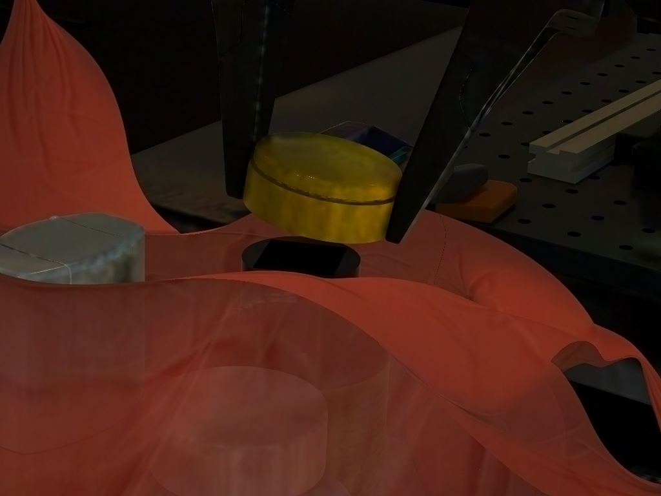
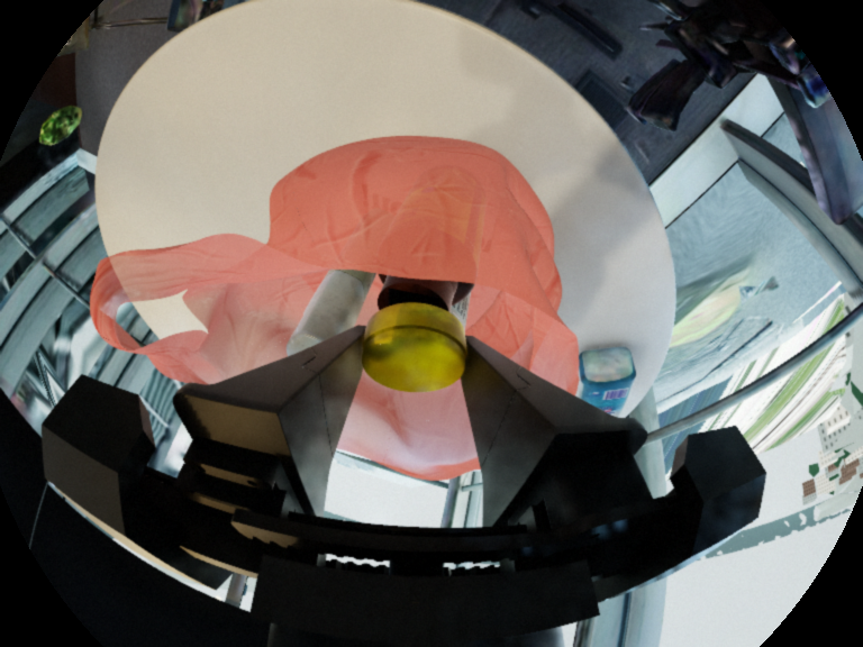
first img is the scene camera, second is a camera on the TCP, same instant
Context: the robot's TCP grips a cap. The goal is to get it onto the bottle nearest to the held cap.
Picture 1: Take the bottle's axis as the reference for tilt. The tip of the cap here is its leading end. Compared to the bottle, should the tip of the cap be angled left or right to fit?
Right.

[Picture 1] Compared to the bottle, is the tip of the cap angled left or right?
Left.

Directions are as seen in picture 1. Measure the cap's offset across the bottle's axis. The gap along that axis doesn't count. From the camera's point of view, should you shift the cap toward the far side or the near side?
The far side

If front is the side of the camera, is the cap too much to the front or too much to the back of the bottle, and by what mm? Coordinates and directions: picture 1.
Too much to the front, 1.0 mm.

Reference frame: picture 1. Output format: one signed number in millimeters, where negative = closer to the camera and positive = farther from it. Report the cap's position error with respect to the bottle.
-1.0

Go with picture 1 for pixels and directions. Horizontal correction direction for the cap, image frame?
left

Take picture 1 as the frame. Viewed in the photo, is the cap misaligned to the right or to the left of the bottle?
Right
